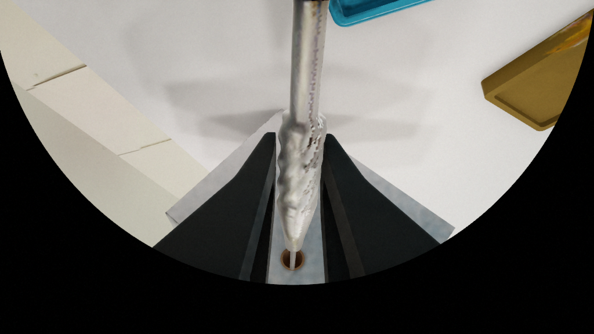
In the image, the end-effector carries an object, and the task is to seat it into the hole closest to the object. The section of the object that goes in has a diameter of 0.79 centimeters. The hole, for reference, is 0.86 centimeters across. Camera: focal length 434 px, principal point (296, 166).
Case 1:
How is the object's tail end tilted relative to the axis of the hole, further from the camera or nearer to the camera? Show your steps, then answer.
If it were straight, the object would be seen about 18° from end-on
It's seen about 29° from end-on
Its tail end leans 29 - 18 = 11° further from the camera, so its leading end points nearer to the camera
So: further
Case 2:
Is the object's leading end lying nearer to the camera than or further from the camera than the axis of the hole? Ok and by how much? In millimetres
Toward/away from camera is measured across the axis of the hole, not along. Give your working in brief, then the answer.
Leading end at (292, 267), hole at (292, 258)
Gap along the axis ≈ 2.2 mm
Pushed straight in, it lands at (292, 269)
Its miss has a component of 10.9 px nearer to the camera
Scale that way ≈ 2.27 px/mm
Offset = 10.9 / 2.27 = 4.8 mm
So: nearer, 4.8 mm
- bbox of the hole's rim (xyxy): [282, 249, 302, 268]
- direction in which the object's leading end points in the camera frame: [-0.04, 0.67, 0.74]
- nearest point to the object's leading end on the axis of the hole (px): (292, 256)
